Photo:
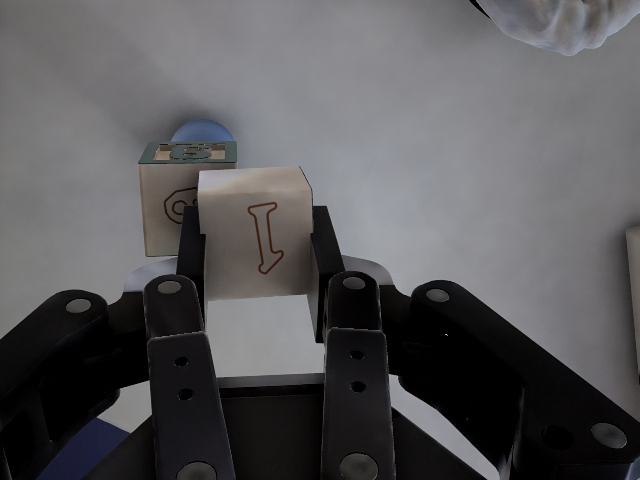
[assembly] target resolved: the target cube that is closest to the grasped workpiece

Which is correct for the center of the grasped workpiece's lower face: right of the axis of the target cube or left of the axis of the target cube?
Right
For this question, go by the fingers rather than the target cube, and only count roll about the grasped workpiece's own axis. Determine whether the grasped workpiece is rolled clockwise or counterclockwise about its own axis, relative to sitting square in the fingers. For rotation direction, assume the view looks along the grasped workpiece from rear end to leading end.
Counterclockwise
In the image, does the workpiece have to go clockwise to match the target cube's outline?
Yes.
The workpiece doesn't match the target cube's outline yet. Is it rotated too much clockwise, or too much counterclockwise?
It's rotated too much counterclockwise.
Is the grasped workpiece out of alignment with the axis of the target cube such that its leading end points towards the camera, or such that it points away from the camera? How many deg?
Away, 1 deg
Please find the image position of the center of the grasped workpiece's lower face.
[252, 215]
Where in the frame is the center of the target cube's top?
[190, 210]
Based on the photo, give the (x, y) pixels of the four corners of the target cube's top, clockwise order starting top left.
[137, 162], [237, 161], [239, 255], [144, 257]
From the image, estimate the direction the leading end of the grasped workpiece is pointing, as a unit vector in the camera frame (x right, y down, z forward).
[-0.13, -0.32, 0.94]
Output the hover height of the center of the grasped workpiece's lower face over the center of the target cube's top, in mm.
2.0 mm
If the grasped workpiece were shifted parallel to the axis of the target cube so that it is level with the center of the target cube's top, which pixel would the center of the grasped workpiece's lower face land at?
[252, 213]
